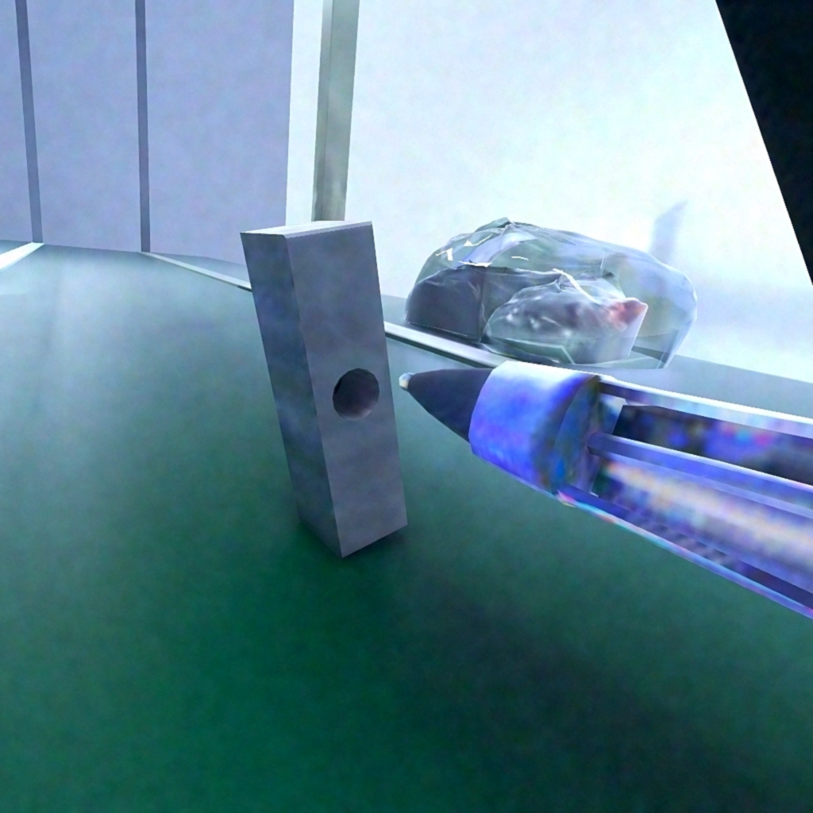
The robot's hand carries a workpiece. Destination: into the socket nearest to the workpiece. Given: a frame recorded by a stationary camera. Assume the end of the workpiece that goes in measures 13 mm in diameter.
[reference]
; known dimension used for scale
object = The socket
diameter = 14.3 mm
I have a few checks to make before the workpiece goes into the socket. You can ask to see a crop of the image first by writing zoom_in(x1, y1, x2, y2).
zoom_in(250, 190, 560, 500)
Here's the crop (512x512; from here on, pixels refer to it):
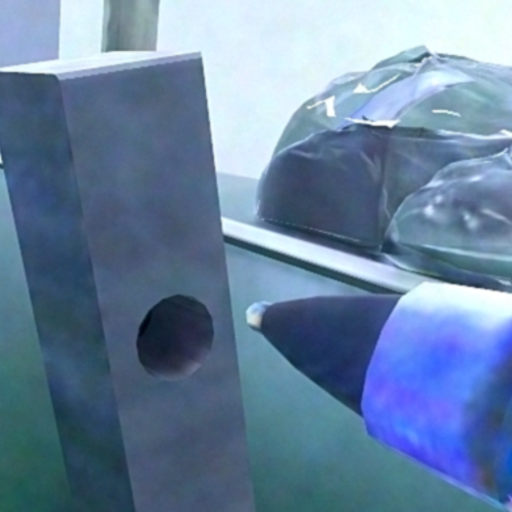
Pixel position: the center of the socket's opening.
[176, 338]
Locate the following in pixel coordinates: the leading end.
[252, 314]
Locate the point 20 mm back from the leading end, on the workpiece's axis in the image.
[349, 345]
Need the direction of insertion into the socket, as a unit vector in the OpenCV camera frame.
[-0.59, -0.26, 0.77]
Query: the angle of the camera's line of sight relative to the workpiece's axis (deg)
40
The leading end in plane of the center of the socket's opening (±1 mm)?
no
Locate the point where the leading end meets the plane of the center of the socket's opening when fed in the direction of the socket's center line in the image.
[178, 285]
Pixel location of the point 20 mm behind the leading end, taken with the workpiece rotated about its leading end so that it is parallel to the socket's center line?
[345, 349]
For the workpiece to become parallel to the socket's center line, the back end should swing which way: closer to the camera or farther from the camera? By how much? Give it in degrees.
1° closer
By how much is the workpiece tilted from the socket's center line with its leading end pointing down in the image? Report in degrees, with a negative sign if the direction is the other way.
2
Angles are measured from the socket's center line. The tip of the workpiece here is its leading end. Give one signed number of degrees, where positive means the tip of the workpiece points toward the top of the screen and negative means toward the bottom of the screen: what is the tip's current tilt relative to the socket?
-2
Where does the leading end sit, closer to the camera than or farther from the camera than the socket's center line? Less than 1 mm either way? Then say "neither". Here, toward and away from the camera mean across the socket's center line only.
closer
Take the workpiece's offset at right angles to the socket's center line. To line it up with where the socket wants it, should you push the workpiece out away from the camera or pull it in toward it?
Push out
